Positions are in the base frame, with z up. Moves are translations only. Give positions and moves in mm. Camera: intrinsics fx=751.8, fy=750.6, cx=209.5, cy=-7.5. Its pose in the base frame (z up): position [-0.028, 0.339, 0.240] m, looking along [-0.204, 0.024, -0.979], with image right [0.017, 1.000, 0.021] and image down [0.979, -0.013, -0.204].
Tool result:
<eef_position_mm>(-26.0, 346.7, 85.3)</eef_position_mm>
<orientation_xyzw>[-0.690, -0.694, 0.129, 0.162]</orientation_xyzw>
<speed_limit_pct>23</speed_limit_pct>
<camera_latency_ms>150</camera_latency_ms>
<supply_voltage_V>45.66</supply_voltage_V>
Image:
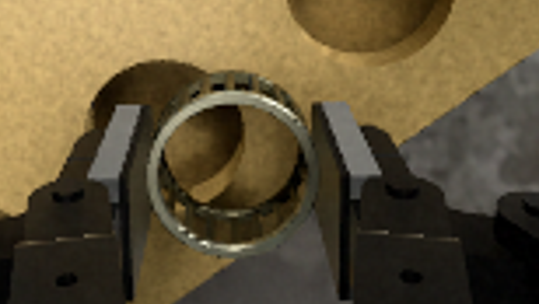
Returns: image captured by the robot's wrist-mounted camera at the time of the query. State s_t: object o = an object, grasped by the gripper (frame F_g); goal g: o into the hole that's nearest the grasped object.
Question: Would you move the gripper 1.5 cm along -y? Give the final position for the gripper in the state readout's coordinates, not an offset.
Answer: (-26.0, 331.7, 85.3)
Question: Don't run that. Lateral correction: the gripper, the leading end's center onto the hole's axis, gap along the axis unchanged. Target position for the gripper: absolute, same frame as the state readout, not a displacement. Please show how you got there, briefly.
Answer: Now at (-26.0, 346.7, 85.3)
Move by (-1.2, -14.6, -0.2)
x: -26.0 - 1.2 = -27.2
y: 346.7 - 14.6 = 332.1
z: 85.3 - 0.2 = 85.1
Final answer: (-27.2, 332.1, 85.1)
